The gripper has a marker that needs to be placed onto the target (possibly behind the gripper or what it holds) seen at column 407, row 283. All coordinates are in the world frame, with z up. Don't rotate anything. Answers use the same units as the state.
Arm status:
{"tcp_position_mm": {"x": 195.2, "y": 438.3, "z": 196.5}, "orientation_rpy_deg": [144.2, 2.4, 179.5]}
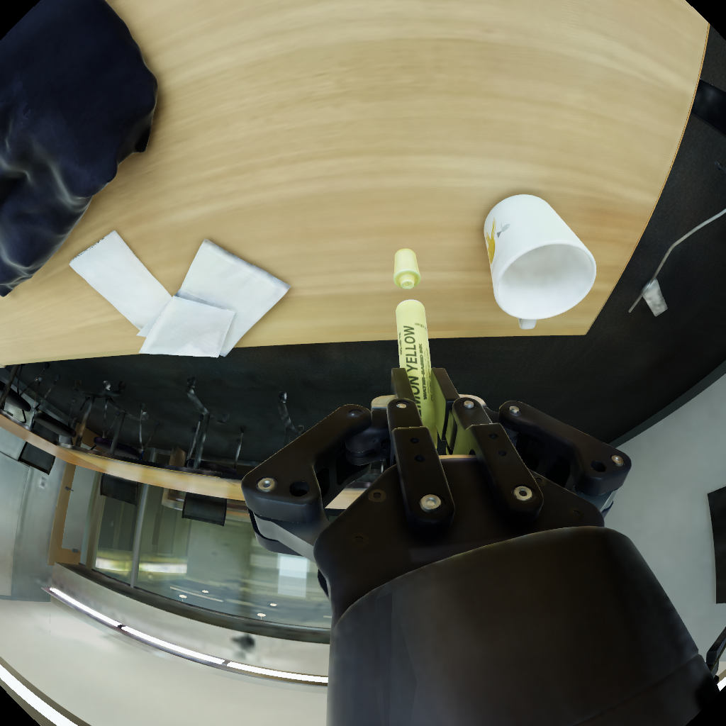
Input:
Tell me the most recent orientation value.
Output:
[144.2, 2.4, 179.5]

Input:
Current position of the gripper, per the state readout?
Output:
{"x": 195.2, "y": 438.3, "z": 196.5}

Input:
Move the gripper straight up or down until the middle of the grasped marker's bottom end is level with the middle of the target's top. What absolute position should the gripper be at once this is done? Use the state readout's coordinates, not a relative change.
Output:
{"x": 195.2, "y": 438.3, "z": 175.9}
